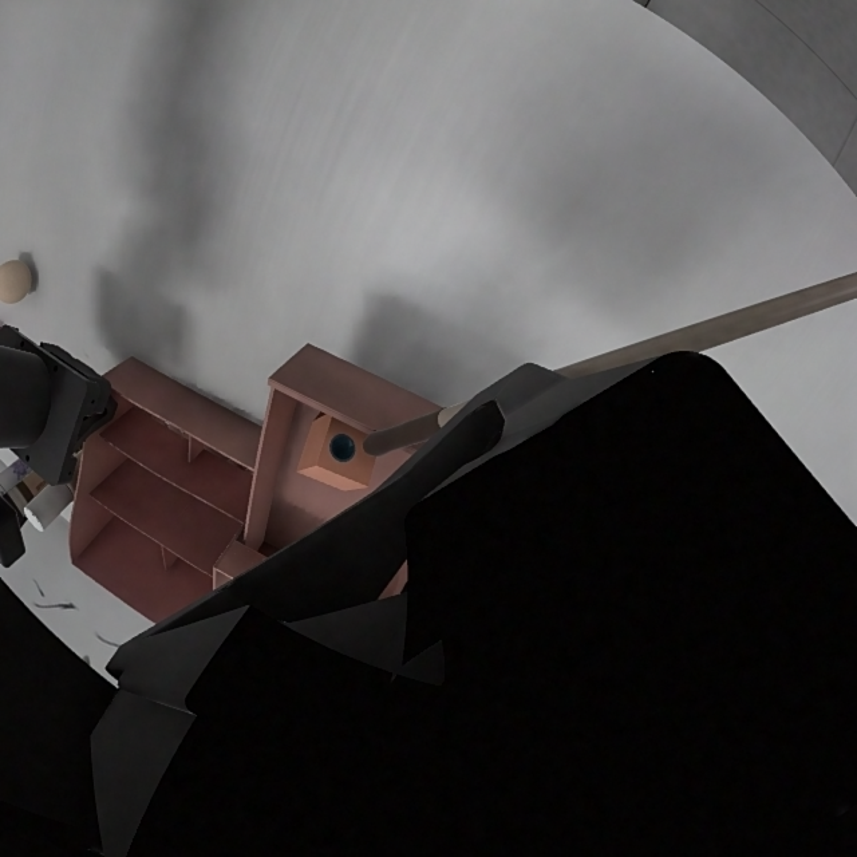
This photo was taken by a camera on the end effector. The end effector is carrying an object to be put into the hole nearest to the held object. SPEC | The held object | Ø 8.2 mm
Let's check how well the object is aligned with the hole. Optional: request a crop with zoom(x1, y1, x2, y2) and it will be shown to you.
zoom(290, 360, 430, 500)
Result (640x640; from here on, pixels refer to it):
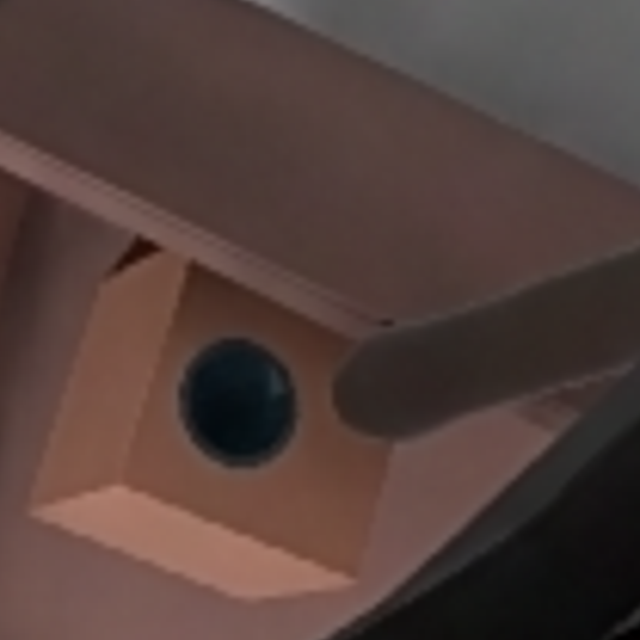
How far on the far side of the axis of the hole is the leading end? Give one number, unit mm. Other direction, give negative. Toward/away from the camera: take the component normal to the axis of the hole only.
-2.8
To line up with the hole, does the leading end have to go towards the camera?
no
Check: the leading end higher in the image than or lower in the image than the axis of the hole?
lower
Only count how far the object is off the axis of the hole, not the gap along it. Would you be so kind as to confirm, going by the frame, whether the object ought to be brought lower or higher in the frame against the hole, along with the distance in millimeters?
Higher, 2.5 mm
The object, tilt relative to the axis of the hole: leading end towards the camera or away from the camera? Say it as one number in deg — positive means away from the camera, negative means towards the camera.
+5
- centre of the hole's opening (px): (239, 403)
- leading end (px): (373, 393)
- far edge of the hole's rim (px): (285, 388)
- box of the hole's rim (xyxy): [189, 349, 288, 458]
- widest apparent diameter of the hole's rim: 110 px
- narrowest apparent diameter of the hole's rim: 96 px
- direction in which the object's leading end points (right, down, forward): [-0.53, 0.17, 0.83]
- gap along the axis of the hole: 26.6 mm
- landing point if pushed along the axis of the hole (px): (221, 440)
